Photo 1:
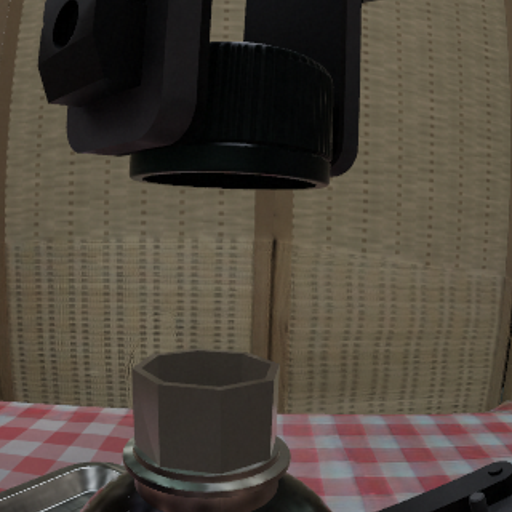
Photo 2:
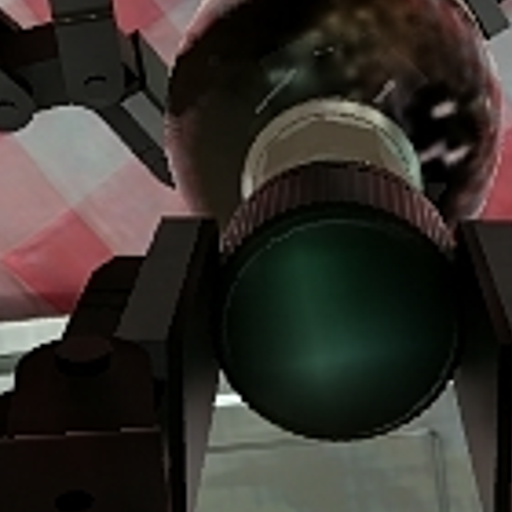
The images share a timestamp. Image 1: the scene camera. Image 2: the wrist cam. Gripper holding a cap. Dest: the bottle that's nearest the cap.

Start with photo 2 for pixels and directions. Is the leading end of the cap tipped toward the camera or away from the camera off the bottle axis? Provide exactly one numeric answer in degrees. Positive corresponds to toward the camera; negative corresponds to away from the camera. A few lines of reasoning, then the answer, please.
Leading end at (336, 271)
10 mm back along its center line: (337, 303)
If it were straight, that would be at (337, 304)
The difference has a component of 1.2 px toward the camera
At about 7.87 px/mm, that's 1.2 / 7.87 = 0.2 mm
Its back end leans asin(0.2 / 10) = 1° that way, so its leading end points away from the camera
Answer: -1

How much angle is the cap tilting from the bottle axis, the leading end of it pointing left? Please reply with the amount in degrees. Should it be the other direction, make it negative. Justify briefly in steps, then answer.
Leading end at (336, 271)
10 mm back along its center line: (337, 303)
If it were straight, that would be at (337, 304)
The difference has a component of 0.2 px right
At about 8.47 px/mm, that's 0.2 / 8.47 = 0.0 mm
Its back end leans asin(0.0 / 10) = 0° that way
Answer: 0

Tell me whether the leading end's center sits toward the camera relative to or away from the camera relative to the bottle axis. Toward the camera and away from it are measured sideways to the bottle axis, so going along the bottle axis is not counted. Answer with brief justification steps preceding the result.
Photo 2: leading end at (336, 271), bottle at (332, 221)
Photo 1: leading end at (229, 182), bottle at (207, 366)
Let g be the gap along the axis, d the offset away from photo 2's camera, and s the offset to the right in photo 2
s ≈ 0.6 mm
In photo 2 it looks 6.3 mm out along the axis: 0.35 g + 0.94 d = 6.3
In photo 1 it looks 27.2 mm out along the axis: 0.96 g + 0.19 d - 0.19 s = 27.2
Solving: g = 29.3 mm, d = -4.2 mm
Answer: toward
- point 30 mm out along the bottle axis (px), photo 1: (211, 178)
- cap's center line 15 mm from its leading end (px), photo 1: (234, 86)
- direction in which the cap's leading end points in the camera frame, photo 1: [-0.05, 0.98, 0.21]
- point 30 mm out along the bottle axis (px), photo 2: (332, 305)
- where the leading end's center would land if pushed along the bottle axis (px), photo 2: (335, 193)
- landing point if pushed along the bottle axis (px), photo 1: (223, 372)
